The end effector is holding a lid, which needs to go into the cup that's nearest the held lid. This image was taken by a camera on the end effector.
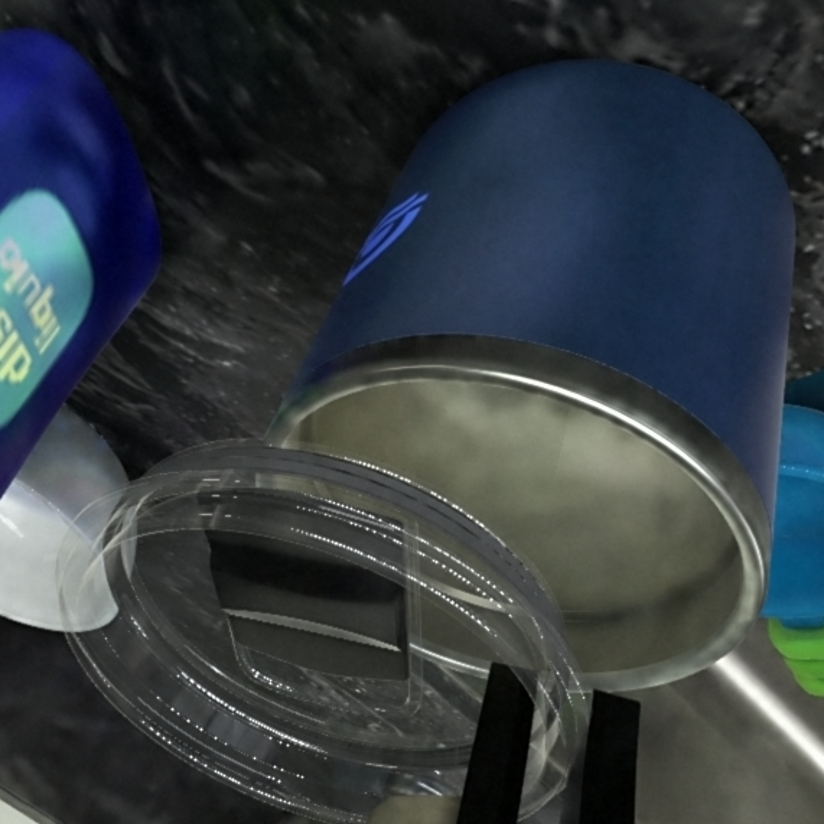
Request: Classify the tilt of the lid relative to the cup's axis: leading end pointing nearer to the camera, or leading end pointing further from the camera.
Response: Further
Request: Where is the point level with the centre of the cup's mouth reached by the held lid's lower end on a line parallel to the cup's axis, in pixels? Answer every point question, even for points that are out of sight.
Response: [363, 528]
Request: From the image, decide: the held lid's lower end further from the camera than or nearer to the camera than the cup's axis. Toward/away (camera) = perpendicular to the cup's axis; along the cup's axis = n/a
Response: Further
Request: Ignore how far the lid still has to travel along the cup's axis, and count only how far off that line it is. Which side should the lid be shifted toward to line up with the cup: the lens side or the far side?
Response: the lens side
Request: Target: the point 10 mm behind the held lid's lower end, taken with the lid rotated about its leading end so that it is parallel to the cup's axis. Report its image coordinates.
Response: [311, 656]
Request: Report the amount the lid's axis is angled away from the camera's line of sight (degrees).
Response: 56
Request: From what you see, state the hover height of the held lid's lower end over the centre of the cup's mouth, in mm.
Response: 18.0
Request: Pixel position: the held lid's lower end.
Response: [330, 607]
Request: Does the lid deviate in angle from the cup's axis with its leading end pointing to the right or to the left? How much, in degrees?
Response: 1 degree left
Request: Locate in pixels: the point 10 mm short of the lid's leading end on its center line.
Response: [313, 654]
